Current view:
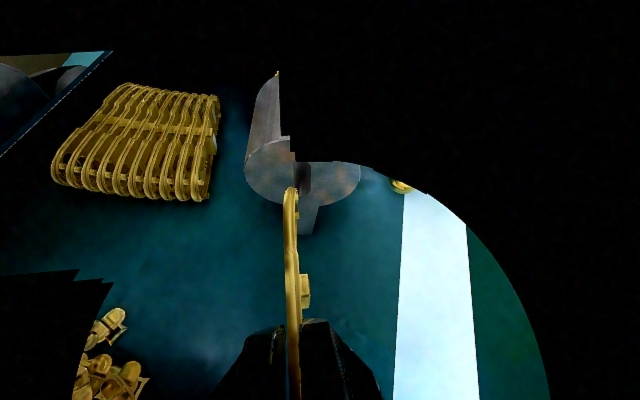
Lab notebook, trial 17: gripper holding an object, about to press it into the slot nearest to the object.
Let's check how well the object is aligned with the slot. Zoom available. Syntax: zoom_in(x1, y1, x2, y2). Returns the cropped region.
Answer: zoom_in(100, 70, 430, 400)
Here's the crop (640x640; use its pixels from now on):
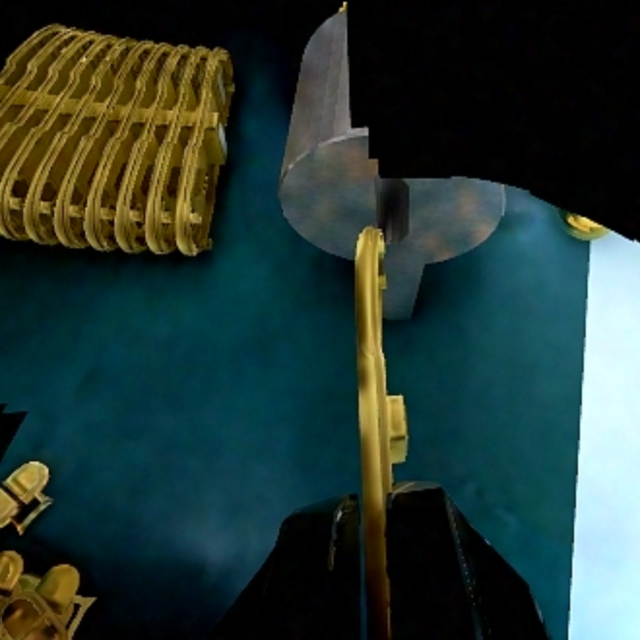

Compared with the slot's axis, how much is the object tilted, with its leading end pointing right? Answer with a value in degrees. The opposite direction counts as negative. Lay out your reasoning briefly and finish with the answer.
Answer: Leading end at (371, 240)
50 mm back along its center line: (383, 451)
If it were straight, that would be at (356, 452)
The difference has a component of 26.8 px right
At about 5.03 px/mm, that's 26.8 / 5.03 = 5.3 mm
Its back end leans asin(5.3 / 50) = 6° that way, so its leading end points left
Final answer: -6

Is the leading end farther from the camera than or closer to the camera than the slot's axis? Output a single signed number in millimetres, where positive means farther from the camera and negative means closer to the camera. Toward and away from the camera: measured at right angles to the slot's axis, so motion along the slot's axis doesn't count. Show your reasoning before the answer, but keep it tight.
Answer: Leading end at (371, 240), slot at (392, 211)
Gap along the axis ≈ 15.0 mm
Pushed straight in, it lands at (374, 192)
Its miss has a component of 18.4 px closer to the camera
Scale that way ≈ 2.22 px/mm
Offset = 18.4 / 2.22 = 8.3 mm
Final answer: -8.3

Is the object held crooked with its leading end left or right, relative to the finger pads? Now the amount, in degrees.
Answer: 0°

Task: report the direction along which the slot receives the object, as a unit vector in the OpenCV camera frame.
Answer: [0.01, -0.85, 0.52]
